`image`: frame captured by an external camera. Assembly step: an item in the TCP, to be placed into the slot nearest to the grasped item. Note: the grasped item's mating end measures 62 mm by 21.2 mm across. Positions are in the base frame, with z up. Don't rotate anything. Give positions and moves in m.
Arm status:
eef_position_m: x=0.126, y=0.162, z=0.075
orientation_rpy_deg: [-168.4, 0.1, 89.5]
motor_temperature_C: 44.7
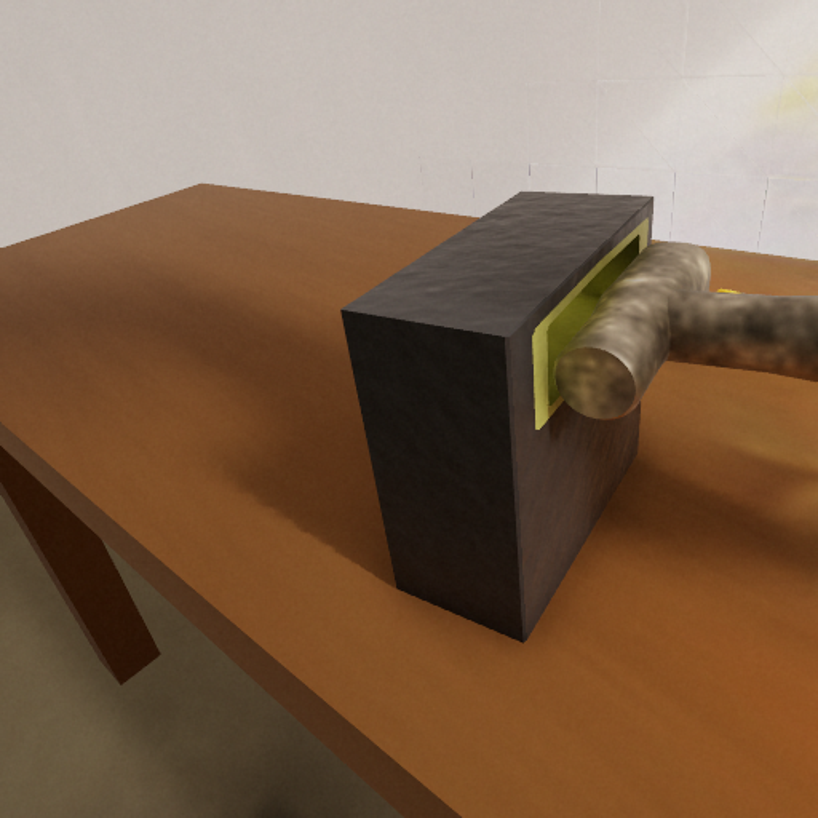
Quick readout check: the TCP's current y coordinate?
0.162
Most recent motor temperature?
44.7 C
